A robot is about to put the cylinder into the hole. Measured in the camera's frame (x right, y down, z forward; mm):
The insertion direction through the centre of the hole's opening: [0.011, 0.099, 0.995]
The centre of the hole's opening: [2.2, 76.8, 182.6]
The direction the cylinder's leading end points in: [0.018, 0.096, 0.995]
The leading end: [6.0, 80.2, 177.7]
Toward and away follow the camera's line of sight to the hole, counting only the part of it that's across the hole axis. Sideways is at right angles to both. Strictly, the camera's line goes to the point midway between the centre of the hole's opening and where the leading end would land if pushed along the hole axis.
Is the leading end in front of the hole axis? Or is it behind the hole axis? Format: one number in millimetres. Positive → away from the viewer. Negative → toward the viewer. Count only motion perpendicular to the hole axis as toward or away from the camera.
4
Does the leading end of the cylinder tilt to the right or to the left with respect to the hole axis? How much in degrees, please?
0°
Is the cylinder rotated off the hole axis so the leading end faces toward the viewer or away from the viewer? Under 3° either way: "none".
none
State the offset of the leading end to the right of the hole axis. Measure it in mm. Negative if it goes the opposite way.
4
